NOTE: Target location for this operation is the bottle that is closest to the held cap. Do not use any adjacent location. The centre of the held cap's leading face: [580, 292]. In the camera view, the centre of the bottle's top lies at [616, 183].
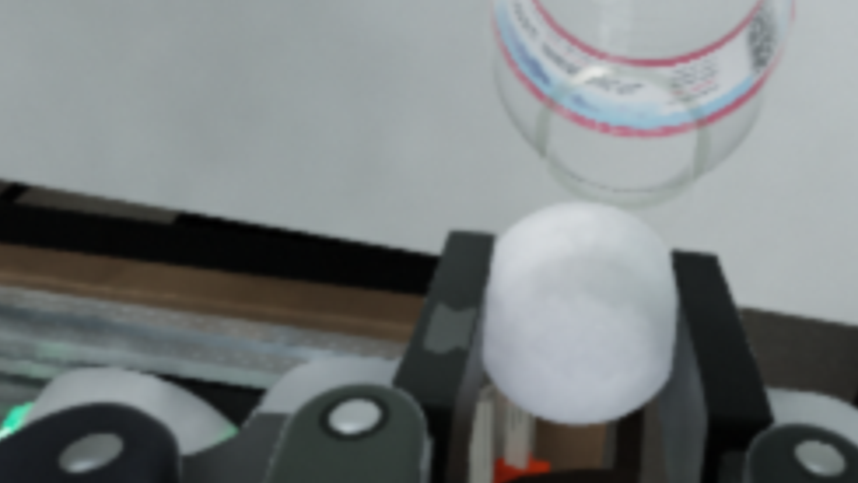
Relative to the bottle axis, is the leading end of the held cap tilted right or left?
Left
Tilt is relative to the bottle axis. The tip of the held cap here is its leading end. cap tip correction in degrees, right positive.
5
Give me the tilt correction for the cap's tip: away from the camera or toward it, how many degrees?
Toward the camera, 19°
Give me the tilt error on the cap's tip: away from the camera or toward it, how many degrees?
Away from the camera, 19°
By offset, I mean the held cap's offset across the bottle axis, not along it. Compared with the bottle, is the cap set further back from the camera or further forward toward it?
Further back
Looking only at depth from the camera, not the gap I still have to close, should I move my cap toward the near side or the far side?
Toward the near side.
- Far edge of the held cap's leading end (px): [570, 379]
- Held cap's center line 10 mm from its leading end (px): [580, 330]
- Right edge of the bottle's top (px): [693, 195]
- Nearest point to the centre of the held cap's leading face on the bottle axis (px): [611, 223]
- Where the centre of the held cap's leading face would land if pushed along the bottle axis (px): [586, 251]
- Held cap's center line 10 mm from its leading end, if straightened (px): [571, 349]
